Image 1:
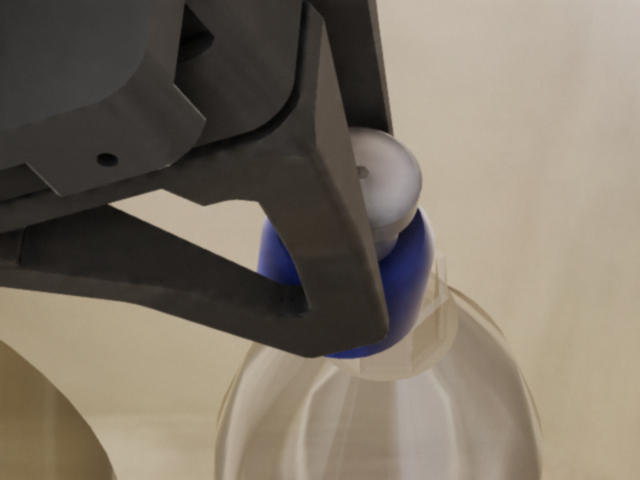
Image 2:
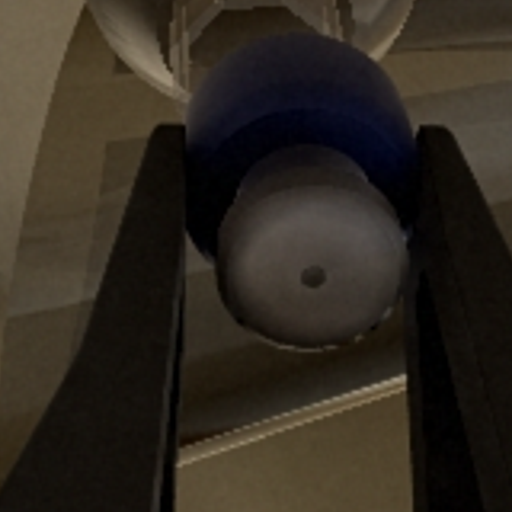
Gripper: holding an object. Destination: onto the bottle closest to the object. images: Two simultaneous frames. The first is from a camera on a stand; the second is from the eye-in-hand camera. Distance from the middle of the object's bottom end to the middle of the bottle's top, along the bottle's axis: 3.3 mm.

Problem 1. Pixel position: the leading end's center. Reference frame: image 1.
(340, 286)
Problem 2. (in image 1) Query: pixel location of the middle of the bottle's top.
(384, 278)
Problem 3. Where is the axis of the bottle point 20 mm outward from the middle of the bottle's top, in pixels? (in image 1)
(387, 203)
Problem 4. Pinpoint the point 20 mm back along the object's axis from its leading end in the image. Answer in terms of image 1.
(353, 212)
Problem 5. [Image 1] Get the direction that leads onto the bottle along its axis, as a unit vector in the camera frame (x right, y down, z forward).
[0.00, 0.58, 0.82]
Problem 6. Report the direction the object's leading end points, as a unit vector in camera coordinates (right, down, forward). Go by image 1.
[-0.09, 0.57, 0.82]
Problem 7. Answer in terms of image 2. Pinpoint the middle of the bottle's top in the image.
(258, 74)
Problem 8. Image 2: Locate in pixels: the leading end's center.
(295, 140)
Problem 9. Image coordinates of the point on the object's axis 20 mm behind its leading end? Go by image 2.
(306, 225)
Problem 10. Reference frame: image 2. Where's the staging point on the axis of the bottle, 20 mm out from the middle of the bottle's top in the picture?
(264, 167)
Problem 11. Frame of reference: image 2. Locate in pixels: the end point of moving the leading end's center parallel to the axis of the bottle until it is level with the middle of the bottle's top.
(293, 125)
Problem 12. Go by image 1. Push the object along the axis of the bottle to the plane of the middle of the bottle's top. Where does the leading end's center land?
(339, 298)
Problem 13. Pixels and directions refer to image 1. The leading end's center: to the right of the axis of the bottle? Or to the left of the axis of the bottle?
left
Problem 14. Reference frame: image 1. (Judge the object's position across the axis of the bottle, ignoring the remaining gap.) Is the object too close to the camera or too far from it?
Too close
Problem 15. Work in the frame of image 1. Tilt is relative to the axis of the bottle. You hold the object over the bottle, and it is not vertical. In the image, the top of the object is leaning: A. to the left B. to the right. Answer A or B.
B
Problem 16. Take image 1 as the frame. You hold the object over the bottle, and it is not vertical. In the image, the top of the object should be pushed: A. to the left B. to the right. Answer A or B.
A
